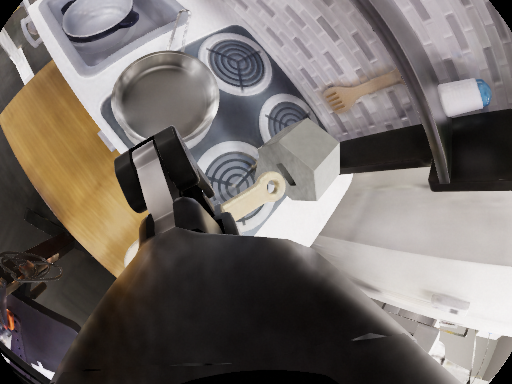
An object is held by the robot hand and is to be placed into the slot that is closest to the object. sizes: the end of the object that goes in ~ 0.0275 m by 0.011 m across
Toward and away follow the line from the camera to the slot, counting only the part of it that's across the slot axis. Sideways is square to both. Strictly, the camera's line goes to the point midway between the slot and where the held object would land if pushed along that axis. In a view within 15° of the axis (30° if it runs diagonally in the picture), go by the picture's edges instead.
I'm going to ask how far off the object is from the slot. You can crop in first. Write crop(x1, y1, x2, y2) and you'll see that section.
crop(230, 120, 330, 220)
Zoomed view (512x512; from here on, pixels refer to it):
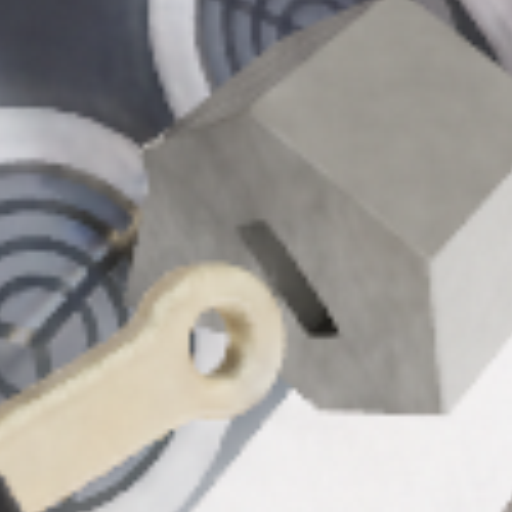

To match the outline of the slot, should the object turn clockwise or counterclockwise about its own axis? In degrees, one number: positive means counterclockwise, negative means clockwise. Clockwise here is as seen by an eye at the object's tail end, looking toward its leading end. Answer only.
4.3

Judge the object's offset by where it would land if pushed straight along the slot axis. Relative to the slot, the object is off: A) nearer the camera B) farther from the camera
A

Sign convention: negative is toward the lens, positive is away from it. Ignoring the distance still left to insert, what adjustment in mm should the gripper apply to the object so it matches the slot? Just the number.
9.5

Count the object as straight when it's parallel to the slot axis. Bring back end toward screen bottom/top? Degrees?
Toward screen bottom, 12.0°

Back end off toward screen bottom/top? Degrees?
Toward screen top, 12.0°

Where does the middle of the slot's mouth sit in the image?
(288, 280)

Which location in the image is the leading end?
(266, 306)

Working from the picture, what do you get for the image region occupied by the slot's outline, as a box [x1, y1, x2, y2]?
[233, 219, 344, 337]

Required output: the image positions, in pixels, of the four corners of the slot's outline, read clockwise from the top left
(233, 226), (266, 219), (344, 335), (308, 337)

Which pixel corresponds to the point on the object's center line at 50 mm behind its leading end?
(39, 442)

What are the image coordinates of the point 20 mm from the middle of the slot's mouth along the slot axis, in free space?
(223, 344)

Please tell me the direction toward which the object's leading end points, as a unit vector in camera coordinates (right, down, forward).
[0.81, -0.48, 0.35]

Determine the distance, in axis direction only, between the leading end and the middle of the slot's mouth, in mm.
12.7 mm

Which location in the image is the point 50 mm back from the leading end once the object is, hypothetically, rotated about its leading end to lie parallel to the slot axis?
(77, 491)

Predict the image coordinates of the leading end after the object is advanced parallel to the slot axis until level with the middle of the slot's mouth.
(308, 265)
